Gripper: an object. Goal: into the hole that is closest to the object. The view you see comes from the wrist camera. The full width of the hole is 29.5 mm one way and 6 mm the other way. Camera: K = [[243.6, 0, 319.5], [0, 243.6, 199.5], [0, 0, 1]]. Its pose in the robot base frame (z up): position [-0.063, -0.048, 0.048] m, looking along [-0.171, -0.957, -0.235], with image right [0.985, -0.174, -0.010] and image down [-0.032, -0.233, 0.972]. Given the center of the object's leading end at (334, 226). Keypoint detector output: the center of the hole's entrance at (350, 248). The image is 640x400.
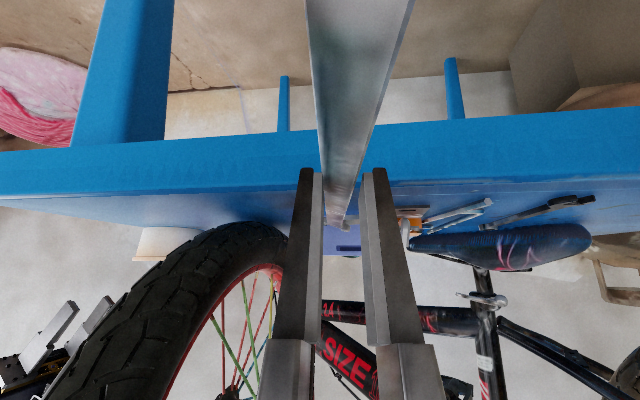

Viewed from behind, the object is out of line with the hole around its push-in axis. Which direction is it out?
Clockwise
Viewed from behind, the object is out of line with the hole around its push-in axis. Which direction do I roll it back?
Counterclockwise
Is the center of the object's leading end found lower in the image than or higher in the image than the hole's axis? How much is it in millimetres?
higher, 18 mm
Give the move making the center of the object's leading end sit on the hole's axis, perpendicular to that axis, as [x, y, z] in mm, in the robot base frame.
[11.6, 0.0, 18.1]
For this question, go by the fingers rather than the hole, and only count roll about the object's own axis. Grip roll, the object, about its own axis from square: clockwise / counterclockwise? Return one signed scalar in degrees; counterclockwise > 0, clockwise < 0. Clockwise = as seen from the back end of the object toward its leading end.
-17
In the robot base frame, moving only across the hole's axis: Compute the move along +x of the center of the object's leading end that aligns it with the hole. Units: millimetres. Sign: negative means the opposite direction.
+12
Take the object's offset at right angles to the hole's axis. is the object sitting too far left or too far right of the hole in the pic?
too far left
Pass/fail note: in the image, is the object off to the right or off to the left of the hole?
Off to the left
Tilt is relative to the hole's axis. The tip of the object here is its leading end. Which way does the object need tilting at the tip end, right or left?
Right
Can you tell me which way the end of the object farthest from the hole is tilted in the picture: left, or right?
Right
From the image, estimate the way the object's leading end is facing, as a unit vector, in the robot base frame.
[-0.13, -0.99, -0.02]
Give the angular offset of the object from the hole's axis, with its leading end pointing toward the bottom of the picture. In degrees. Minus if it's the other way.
-1
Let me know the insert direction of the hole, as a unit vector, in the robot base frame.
[0.00, -1.00, 0.00]
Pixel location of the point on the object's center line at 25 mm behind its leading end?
(334, 222)
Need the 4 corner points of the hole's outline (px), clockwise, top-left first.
(336, 245), (363, 245), (364, 251), (336, 251)
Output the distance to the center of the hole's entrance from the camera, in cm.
26.8 cm
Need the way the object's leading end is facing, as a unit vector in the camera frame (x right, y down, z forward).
[0.04, 0.22, 0.98]
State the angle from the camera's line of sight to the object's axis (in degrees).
7°
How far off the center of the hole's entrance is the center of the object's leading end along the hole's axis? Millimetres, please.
Unclear when looking along the axis: about 31 to 59 mm. A side view would settle it.
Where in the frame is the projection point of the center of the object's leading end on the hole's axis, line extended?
(347, 246)
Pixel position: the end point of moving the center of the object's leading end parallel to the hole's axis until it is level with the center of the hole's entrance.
(339, 231)
